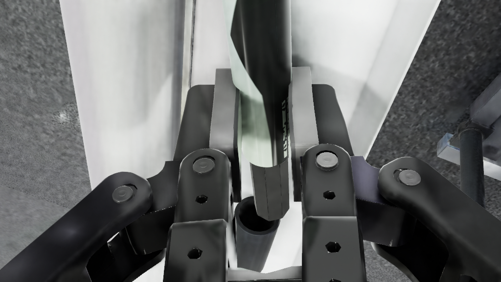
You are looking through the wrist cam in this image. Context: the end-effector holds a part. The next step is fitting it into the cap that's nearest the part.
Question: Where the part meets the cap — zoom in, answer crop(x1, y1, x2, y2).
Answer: crop(200, 110, 340, 250)
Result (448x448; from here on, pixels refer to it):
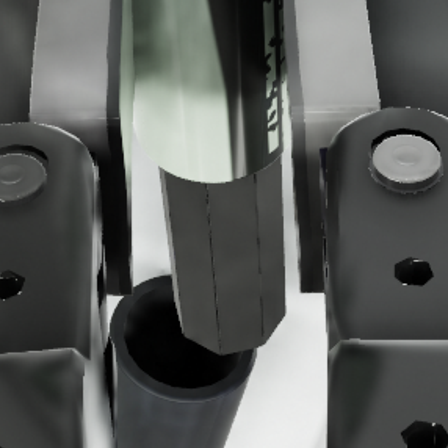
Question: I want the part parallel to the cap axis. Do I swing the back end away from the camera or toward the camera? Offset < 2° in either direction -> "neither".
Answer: away
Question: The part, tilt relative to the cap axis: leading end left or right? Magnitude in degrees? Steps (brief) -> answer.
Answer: Leading end at [230, 306]
50 mm back along its center line: [209, 36]
If it were straight, that would be at [310, 36]
The difference has a component of 97.2 px left
At about 9.95 px/mm, that's 97.2 / 9.95 = 9.8 mm
Its back end leans asin(9.8 / 50) = 11° that way, so its leading end points right
Answer: right, 11°
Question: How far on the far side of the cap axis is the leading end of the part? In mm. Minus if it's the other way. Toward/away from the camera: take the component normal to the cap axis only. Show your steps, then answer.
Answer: Leading end at [230, 306], cap at [184, 335]
Gap along the axis ≈ 6.5 mm
Pushed straight in, it lands at [221, 335]
Its miss has a component of 10.3 px away from the camera
Scale that way ≈ 6.72 px/mm
Offset = 10.3 / 6.72 = 1.5 mm
Answer: 1.5
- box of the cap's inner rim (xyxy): [123, 284, 244, 388]
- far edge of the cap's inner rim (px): [198, 286]
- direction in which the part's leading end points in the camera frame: [0.07, 0.64, 0.77]
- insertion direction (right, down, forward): [-0.13, 0.64, 0.76]
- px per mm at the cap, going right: 8.0
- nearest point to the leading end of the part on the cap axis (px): [191, 306]
